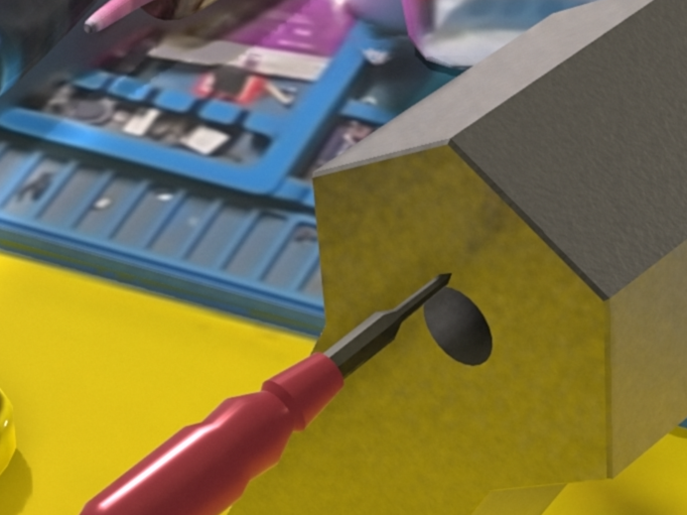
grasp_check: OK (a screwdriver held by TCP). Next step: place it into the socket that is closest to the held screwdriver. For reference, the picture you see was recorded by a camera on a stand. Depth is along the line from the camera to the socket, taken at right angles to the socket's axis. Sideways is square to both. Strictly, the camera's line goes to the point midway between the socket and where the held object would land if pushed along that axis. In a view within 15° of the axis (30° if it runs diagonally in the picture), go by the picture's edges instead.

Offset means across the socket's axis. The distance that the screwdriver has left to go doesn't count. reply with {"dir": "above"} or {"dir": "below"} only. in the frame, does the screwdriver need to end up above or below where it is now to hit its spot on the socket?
{"dir": "below"}
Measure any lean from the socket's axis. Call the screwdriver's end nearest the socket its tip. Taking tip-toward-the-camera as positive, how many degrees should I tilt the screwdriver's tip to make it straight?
-10.0 degrees
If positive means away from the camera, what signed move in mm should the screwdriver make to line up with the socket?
+7.2 mm
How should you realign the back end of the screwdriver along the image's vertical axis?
Tilt it up
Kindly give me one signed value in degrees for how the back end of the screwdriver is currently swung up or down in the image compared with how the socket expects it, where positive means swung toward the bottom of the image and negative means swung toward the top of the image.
+2.1°
